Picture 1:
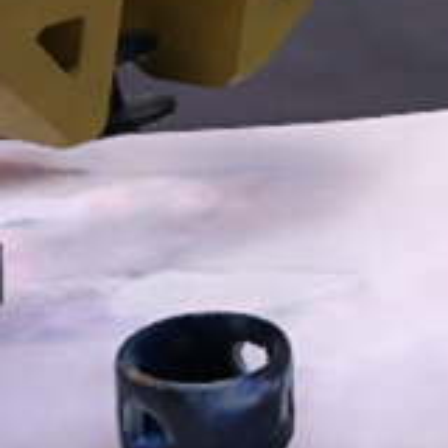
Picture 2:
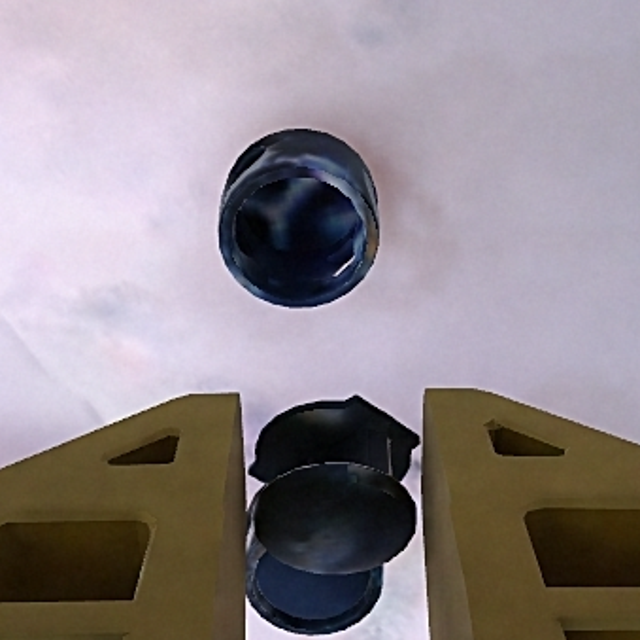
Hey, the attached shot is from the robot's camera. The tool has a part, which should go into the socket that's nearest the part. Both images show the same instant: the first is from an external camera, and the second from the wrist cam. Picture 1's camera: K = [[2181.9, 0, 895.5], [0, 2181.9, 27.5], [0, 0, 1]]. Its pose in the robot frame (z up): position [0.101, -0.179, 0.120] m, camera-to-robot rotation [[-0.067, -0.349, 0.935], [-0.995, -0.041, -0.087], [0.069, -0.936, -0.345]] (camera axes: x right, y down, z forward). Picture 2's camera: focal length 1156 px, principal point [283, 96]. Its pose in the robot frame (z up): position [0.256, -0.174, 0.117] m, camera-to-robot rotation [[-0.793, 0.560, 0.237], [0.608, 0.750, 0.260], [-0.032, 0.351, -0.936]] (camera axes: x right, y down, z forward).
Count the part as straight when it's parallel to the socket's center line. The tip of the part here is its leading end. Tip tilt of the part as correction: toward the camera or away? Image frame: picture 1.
As correction, the tip should be tilted 12° away from the camera.

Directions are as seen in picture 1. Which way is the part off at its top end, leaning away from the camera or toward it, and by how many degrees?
Away from the camera, 12°

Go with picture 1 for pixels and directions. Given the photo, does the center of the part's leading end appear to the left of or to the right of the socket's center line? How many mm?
Left, 7.7 mm

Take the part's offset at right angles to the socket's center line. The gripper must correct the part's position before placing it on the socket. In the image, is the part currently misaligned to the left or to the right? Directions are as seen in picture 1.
To the left

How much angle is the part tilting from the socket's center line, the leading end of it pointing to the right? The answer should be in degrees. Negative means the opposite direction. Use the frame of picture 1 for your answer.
+10

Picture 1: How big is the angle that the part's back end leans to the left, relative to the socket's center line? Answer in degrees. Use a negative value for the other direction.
+10

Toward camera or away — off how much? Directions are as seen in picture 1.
4.5 mm away from the camera.

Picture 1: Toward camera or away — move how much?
4.5 mm toward the camera.
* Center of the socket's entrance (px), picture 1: [203, 348]
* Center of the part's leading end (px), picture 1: [105, 125]
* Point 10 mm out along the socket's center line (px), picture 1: [199, 254]
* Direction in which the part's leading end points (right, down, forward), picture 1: [0.16, 0.96, 0.22]
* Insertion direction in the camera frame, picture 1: [-0.07, 0.94, 0.35]
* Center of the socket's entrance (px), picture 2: [298, 240]
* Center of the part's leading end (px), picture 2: [332, 449]
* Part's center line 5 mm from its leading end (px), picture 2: [334, 500]
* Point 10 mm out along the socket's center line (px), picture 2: [296, 291]
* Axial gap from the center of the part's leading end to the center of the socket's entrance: 21.9 mm
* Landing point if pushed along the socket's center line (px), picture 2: [331, 312]
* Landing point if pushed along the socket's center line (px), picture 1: [117, 334]

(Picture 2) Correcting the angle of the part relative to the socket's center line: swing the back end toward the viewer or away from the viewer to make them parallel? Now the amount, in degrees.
Toward, 15°

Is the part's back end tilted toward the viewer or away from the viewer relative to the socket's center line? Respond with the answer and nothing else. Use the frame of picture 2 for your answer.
Away
